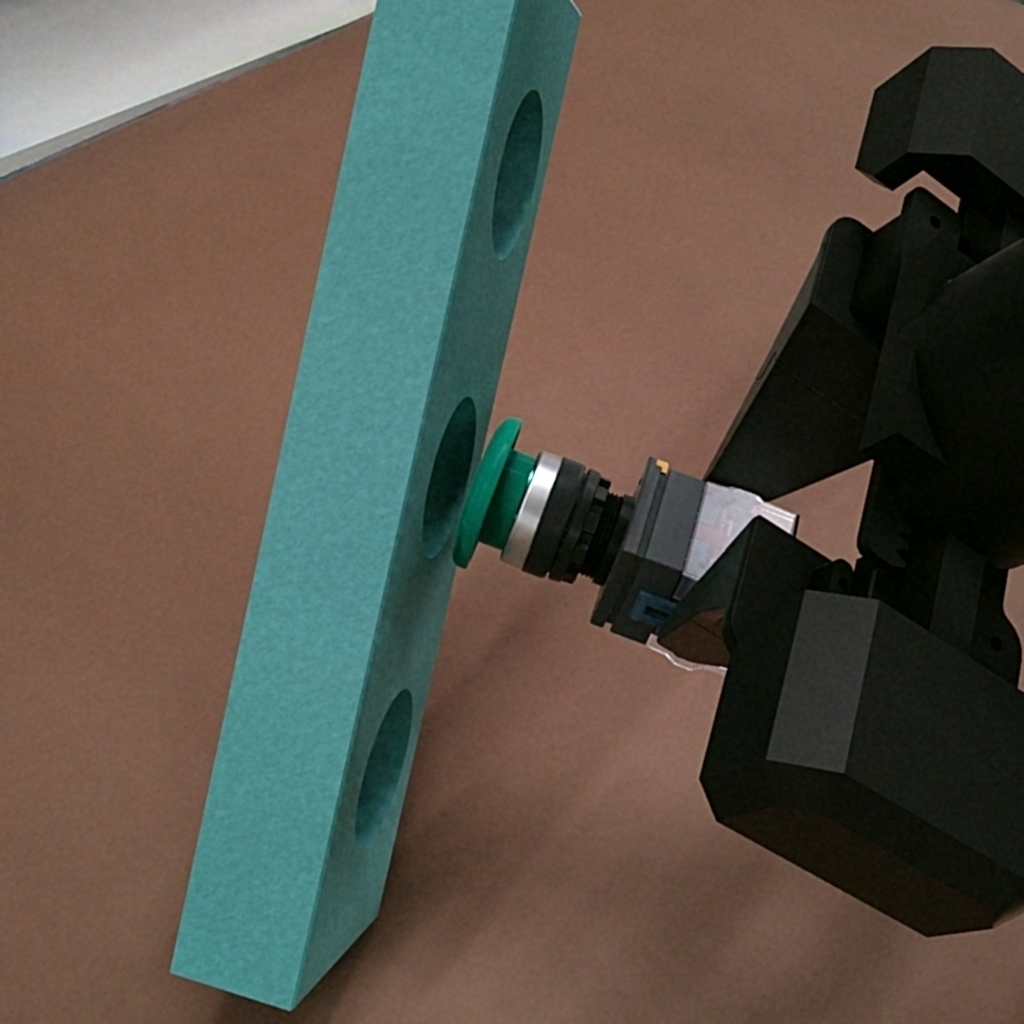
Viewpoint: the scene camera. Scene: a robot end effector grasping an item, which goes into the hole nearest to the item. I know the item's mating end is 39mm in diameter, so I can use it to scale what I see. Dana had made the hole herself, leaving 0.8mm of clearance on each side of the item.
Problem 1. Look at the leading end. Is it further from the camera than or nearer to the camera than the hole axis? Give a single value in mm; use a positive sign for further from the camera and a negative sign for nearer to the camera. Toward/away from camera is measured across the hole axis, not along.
1.4

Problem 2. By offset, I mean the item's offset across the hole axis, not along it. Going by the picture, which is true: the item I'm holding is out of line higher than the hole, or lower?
lower

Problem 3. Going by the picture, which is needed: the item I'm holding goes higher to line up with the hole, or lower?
higher

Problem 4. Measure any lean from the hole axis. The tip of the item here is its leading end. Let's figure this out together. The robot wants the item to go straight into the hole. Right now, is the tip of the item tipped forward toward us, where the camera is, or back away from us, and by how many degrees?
Forward toward us, 10 degrees.

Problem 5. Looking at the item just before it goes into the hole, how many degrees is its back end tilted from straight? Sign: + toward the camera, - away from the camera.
-10°
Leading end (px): [470, 486]
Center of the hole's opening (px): [450, 477]
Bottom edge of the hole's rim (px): [430, 558]
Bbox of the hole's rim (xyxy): [422, 396, 476, 557]
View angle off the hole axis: 77°
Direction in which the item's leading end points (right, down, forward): [-0.94, -0.35, 0.01]
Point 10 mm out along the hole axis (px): [489, 487]
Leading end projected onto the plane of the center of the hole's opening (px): [450, 481]
